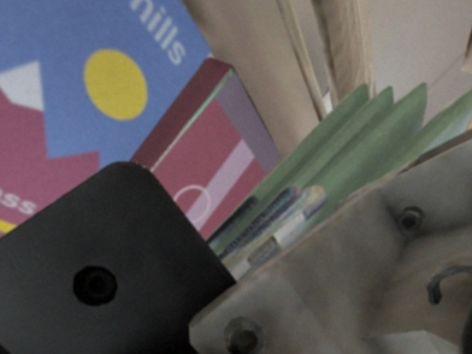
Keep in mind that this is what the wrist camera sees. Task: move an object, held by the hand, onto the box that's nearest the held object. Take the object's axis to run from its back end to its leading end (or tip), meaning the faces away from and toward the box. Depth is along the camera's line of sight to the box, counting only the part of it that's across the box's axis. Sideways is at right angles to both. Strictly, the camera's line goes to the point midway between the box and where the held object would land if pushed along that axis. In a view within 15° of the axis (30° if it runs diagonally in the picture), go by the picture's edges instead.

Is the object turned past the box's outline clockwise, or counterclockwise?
clockwise

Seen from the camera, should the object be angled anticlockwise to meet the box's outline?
Yes

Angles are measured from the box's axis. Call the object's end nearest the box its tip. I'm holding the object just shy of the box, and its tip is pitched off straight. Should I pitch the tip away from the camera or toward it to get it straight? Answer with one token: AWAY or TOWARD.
AWAY

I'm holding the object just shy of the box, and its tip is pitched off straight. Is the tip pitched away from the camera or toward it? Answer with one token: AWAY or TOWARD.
TOWARD

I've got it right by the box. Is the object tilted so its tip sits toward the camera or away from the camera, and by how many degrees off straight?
Tip toward the camera, 4°

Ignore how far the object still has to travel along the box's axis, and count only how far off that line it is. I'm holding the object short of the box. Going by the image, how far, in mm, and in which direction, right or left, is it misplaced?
16.2 mm, right

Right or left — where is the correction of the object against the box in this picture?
Left

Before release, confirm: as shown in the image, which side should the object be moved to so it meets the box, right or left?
Left
